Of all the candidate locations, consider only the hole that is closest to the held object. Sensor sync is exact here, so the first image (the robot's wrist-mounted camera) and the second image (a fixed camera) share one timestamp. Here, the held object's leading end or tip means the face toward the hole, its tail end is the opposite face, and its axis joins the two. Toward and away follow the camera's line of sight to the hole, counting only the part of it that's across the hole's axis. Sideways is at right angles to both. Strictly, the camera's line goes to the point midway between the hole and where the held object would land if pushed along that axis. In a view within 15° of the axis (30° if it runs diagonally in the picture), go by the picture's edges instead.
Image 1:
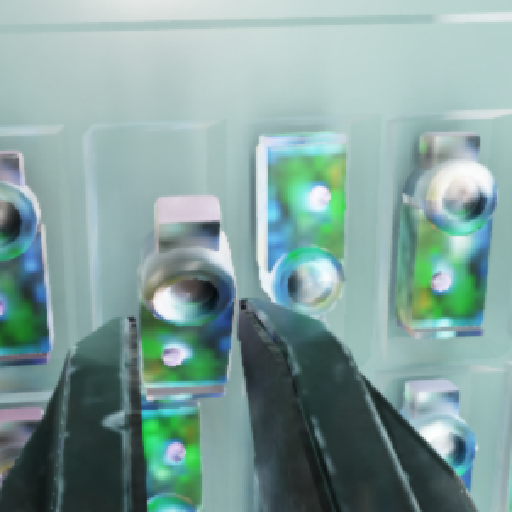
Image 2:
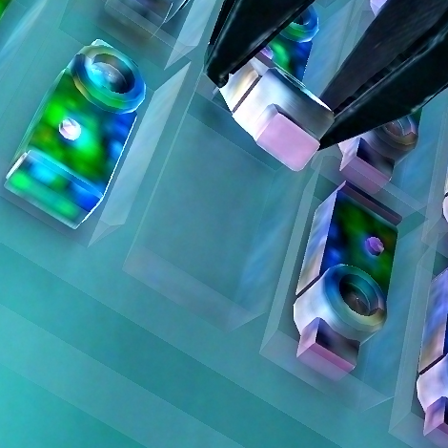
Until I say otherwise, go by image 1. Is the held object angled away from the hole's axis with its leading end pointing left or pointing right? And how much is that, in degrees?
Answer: Right, 2°

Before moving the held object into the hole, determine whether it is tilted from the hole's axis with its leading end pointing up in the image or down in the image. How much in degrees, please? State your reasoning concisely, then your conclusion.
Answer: Leading end at (183, 284)
10 mm back along its center line: (189, 338)
If it were straight, that would be at (194, 303)
The difference has a component of 38.2 px down in the image
At about 7.36 px/mm, that's 38.2 / 7.36 = 5.2 mm
Its tail end leans asin(5.2 / 10) = 31° that way, so its leading end points up in the image
Answer: Up, 31°

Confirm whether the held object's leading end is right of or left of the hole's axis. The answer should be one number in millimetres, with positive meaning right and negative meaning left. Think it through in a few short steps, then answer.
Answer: Leading end at (183, 284), hole at (158, 255)
Gap along the axis ≈ 10.4 mm
Pushed straight in, it lands at (174, 267)
Its miss has a component of 15.9 px right
Scale that way ≈ 6.41 px/mm
Offset = 15.9 / 6.41 = 2.5 mm
Answer: 2.5
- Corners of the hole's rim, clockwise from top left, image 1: (81, 123), (226, 118), (228, 375), (95, 383)
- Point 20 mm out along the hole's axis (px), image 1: (175, 288)
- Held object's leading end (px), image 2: (259, 129)
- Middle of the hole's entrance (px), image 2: (231, 187)
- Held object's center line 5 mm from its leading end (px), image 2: (280, 102)
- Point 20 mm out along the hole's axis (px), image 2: (307, 107)
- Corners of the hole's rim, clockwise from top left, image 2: (203, 68), (313, 142), (263, 321), (135, 241)
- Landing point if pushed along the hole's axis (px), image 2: (221, 170)
